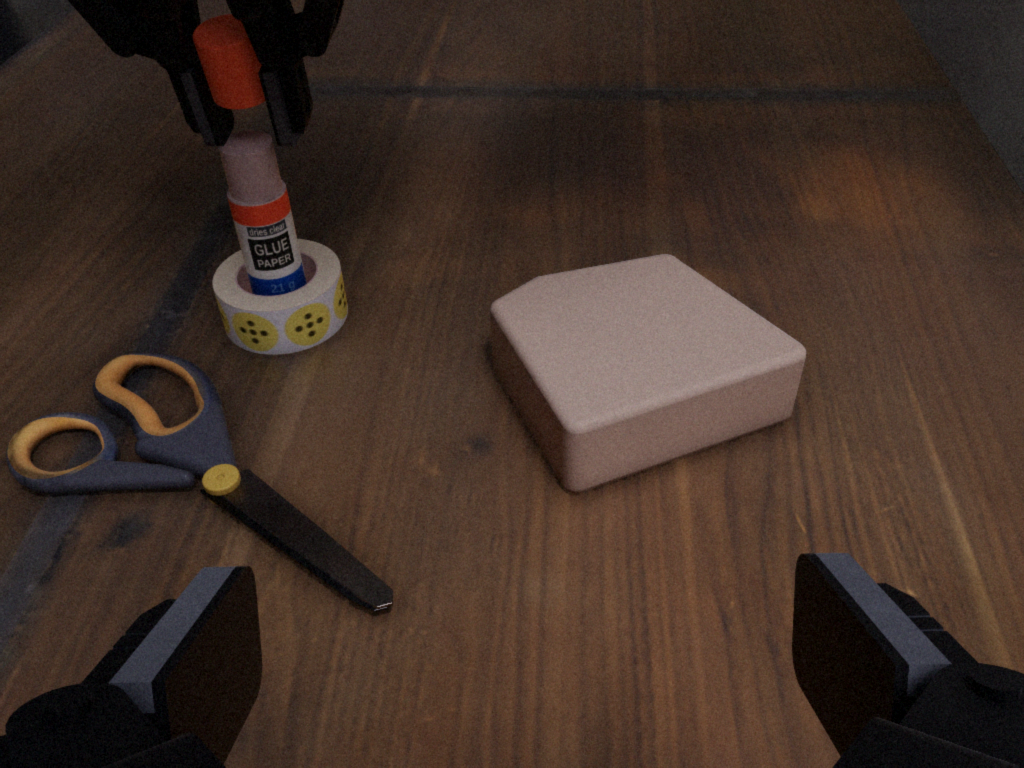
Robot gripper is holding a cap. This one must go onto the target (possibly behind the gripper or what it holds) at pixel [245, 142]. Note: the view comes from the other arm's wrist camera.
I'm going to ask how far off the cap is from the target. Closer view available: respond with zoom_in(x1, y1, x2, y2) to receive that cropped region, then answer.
zoom_in(160, 0, 360, 200)
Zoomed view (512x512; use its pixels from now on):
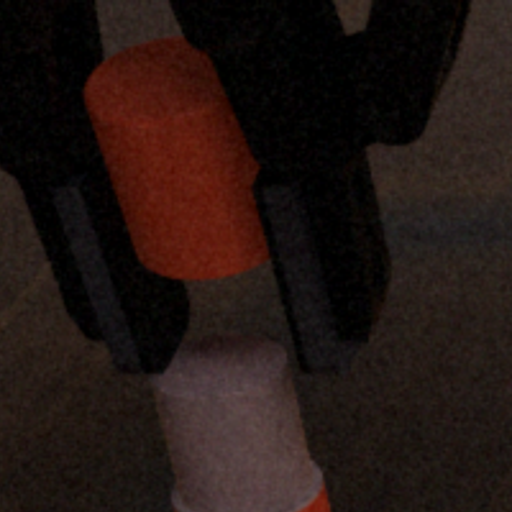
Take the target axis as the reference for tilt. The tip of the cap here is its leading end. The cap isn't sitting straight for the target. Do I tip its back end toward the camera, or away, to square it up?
Away
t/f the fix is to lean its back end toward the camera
false
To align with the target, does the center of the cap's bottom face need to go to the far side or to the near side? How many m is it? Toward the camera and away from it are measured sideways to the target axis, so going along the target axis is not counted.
near side, 0.0002 m
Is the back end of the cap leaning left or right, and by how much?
Left, 4°
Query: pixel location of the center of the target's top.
(218, 364)
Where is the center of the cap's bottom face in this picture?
(215, 234)
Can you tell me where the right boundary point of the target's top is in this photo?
(287, 353)
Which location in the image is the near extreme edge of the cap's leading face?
(227, 277)
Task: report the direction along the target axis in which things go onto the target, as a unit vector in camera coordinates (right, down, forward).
[0.02, 0.75, 0.66]
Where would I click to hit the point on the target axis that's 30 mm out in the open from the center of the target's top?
(178, 198)
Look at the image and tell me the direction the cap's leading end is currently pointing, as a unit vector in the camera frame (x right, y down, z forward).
[0.05, 0.63, 0.77]
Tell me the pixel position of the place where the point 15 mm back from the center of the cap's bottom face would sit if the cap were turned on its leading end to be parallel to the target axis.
(195, 146)
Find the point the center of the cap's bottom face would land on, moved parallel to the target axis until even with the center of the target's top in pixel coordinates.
(244, 359)
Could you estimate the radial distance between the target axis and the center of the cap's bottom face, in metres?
0.0046 m
